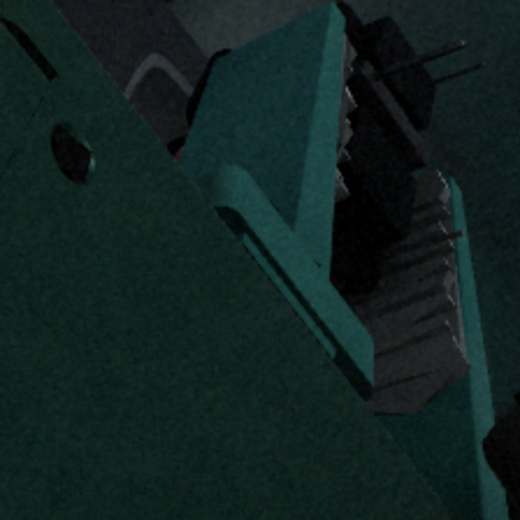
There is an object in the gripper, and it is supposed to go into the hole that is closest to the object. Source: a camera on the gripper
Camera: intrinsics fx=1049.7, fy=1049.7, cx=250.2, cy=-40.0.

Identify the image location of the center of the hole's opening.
(158, 194)
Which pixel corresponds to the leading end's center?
(222, 180)
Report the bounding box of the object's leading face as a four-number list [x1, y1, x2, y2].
[126, 42, 295, 345]
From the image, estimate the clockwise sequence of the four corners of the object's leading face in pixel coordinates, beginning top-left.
(218, 42), (295, 146), (226, 345), (126, 225)
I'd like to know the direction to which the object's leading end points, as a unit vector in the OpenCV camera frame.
[-0.79, 0.38, 0.48]
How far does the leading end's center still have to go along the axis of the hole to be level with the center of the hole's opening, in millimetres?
17 mm
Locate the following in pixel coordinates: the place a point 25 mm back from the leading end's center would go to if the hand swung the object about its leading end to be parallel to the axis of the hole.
(333, 139)
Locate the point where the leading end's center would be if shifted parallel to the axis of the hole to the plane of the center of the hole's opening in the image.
(152, 206)
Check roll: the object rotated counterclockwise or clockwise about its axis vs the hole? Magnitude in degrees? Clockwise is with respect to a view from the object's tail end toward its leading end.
clockwise, 2°
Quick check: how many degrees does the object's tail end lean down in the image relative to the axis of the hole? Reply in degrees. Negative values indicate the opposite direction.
1
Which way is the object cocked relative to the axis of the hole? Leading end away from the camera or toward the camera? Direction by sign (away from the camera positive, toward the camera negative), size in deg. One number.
1
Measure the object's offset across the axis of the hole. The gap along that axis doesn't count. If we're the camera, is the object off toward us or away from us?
toward us
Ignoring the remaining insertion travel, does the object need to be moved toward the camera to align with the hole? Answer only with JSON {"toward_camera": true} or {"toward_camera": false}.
{"toward_camera": false}
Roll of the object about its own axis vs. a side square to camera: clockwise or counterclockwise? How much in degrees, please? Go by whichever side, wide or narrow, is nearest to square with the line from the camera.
counterclockwise, 32°
